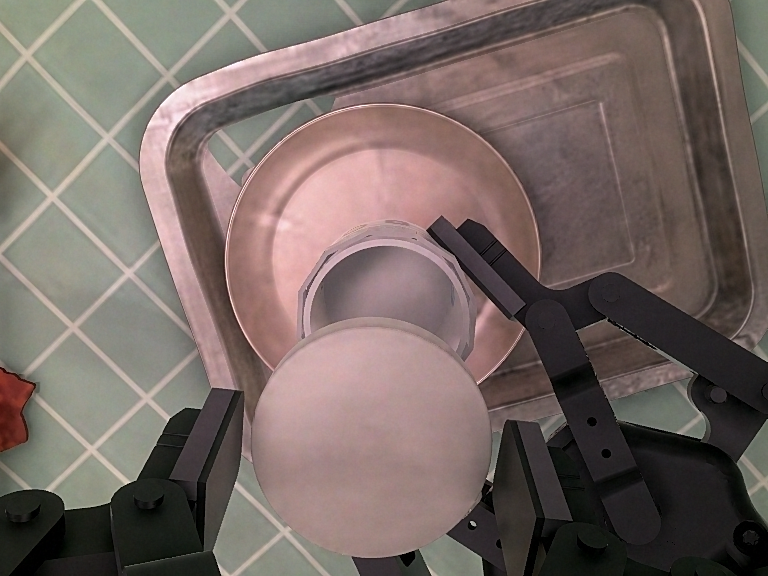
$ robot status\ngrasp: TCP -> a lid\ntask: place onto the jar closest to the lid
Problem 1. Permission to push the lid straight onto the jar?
Not yet. Tilt the lid's back end 3 degrees farther from the camera, pivoting on its leading end. Move the lid 2.0 mm right and 18.1 mm closer to the camera. Then guide it straight on.
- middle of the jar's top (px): (386, 321)
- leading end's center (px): (379, 433)
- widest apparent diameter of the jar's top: 166 px
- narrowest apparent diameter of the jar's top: 160 px
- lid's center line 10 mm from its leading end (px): (378, 449)
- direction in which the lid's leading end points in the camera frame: [0.00, -0.15, 0.99]
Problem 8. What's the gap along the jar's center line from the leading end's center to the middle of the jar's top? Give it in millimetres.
Unclear from nearly end-on: roughly 30 to 51 mm. A look from the side would help.
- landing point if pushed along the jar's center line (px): (379, 384)
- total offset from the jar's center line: 18.2 mm
